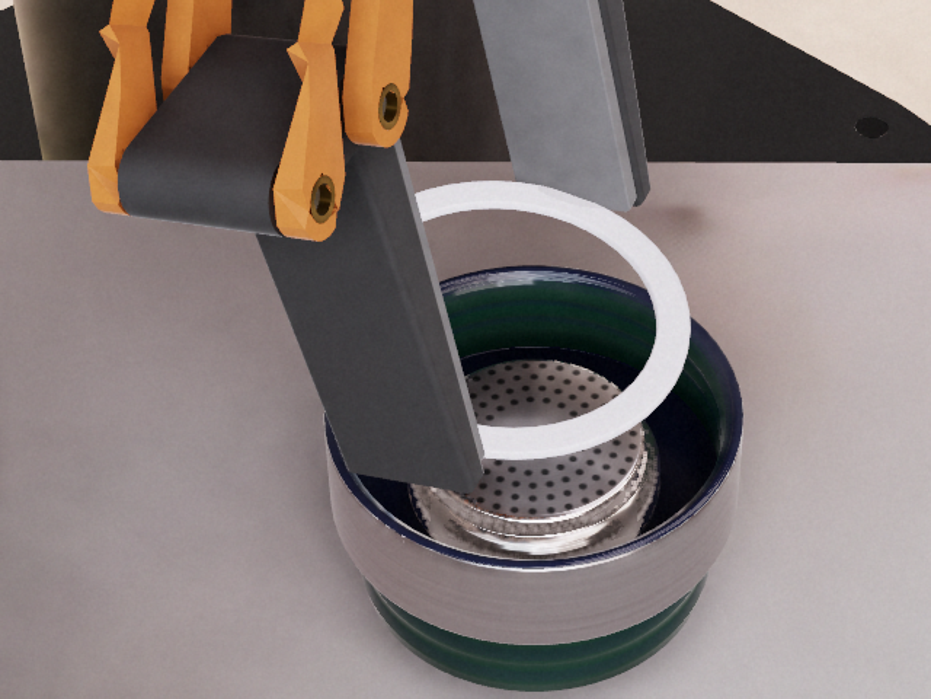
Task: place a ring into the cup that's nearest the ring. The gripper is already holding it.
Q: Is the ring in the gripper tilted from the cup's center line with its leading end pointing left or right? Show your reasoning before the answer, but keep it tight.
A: Leading end at [503, 317]
10 mm back along its center line: [507, 273]
If it were straight, that would be at [502, 271]
The difference has a component of 5.3 px right
At about 6.47 px/mm, that's 5.3 / 6.47 = 0.8 mm
Its rear end leans asin(0.8 / 10) = 5° that way, so its leading end points left
Answer: left
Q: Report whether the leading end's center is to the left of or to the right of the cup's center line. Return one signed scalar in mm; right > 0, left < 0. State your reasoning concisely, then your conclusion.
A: Leading end at [503, 317], cup at [533, 407]
Gap along the axis ≈ 18.9 mm
Pushed straight in, it lands at [505, 401]
Its miss has a component of 27.9 px left
Scale that way ≈ 6.15 px/mm
Offset = 27.9 / 6.15 = 4.5 mm
Answer: -4.5
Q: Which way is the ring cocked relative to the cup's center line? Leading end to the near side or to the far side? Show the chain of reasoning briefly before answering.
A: If it were straight, the ring would be seen about 46° from end-on
It's seen about 43° from end-on
Its rear end leans 46 - 43 = 3° to the near side, so its leading end points to the far side
Answer: far side
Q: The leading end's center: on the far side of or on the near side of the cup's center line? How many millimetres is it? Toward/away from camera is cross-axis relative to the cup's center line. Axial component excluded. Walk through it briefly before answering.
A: Leading end at [503, 317], cup at [533, 407]
Gap along the axis ≈ 18.9 mm
Pushed straight in, it lands at [505, 401]
Its miss has a component of 6.2 px to the far side
Scale that way ≈ 4.43 px/mm
Offset = 6.2 / 4.43 = 1.4 mm
Answer: far side, 1.4 mm
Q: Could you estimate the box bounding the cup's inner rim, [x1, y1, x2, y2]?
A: [334, 271, 732, 559]
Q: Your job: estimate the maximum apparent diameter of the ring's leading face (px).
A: 373 px
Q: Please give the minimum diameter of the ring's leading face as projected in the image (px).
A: 271 px
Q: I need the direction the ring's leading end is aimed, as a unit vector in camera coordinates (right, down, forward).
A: [-0.06, 0.67, 0.74]
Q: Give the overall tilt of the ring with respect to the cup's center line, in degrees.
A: 5°
